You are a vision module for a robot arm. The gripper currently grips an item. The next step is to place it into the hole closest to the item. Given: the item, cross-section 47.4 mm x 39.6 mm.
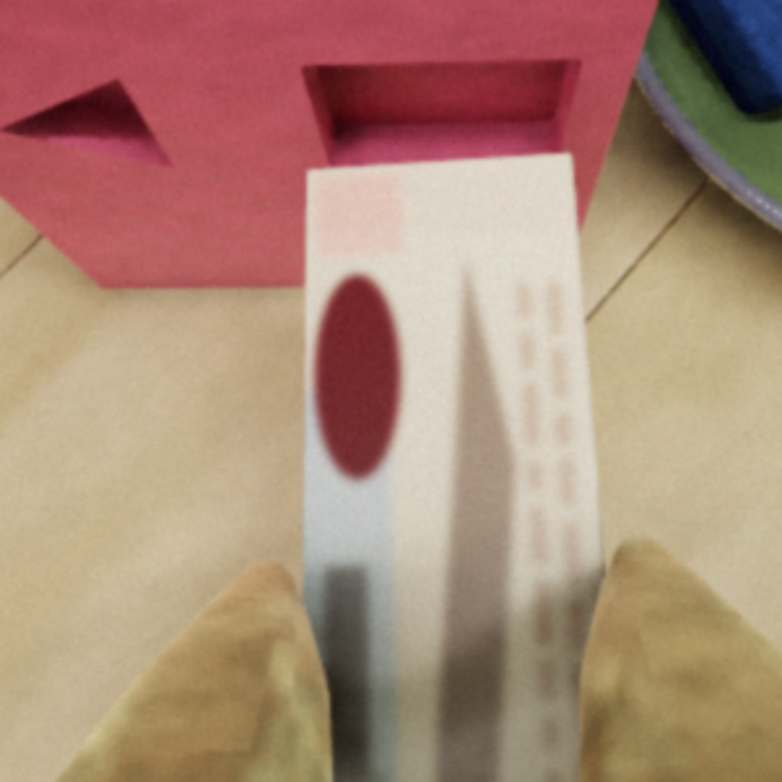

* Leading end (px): (443, 202)
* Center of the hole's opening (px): (441, 121)
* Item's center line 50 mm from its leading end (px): (452, 456)
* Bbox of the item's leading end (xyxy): [306, 150, 571, 244]
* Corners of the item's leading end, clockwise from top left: (306, 167), (571, 150), (558, 231), (340, 244)
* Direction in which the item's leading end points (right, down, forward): [-0.02, -0.96, 0.29]
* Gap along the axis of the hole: 18.9 mm
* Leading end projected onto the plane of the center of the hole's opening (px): (443, 116)
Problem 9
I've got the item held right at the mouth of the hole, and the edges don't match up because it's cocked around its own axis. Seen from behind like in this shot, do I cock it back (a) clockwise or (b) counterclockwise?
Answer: a
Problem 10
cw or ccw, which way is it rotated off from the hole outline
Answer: ccw
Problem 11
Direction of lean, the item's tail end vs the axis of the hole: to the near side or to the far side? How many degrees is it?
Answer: Far side, 1°
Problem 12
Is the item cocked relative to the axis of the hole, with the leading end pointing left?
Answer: Yes
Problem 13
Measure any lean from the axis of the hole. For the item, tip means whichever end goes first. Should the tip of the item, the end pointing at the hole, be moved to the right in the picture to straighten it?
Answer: Yes
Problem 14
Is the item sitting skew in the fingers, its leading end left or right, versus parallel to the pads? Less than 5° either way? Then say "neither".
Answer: neither
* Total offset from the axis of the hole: 2.0 mm
